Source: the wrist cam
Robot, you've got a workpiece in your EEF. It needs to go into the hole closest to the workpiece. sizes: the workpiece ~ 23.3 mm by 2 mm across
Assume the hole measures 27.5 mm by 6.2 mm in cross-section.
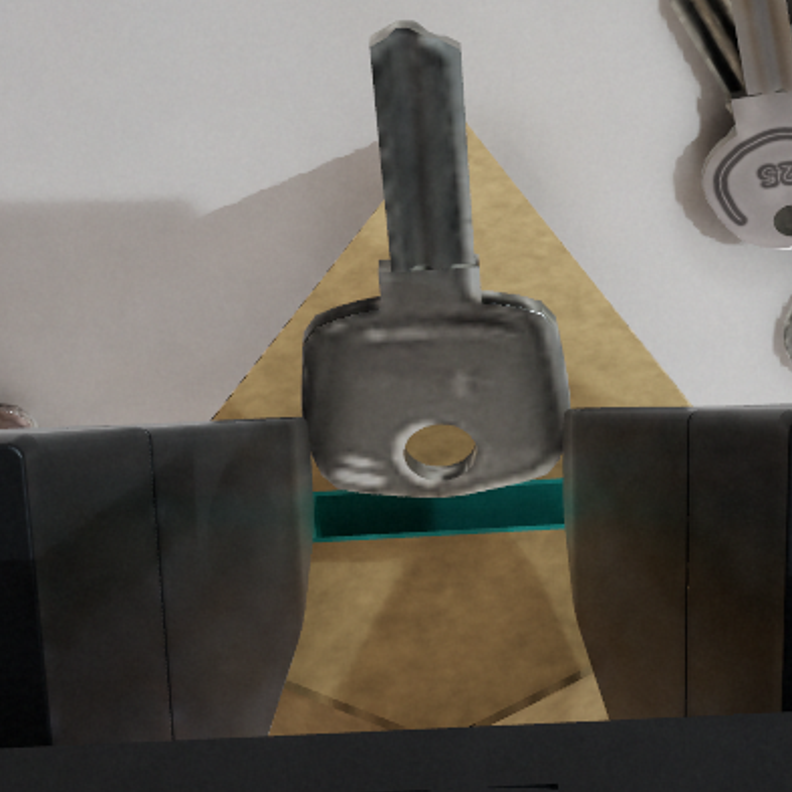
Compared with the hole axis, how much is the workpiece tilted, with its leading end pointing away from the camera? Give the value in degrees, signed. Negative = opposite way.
-1
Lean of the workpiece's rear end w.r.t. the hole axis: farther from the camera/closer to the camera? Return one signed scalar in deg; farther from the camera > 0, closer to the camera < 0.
+1
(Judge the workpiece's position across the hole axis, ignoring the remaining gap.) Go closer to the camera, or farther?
Farther.
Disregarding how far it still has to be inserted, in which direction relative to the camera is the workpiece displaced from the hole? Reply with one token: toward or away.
toward
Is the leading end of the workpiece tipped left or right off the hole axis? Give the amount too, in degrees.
1° left
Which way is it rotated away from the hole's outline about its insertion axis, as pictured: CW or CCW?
CCW
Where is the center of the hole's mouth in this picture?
[446, 509]
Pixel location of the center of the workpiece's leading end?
[443, 492]
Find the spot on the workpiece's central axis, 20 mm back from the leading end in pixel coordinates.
[428, 312]
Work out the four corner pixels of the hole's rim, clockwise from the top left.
[312, 496], [580, 481], [582, 523], [307, 538]
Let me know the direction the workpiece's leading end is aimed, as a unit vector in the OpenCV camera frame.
[0.01, 0.83, 0.56]
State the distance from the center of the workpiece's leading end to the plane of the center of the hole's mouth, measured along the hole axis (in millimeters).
15
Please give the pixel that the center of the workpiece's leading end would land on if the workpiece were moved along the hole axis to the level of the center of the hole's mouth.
[454, 609]
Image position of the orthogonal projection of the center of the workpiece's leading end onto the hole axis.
[435, 394]
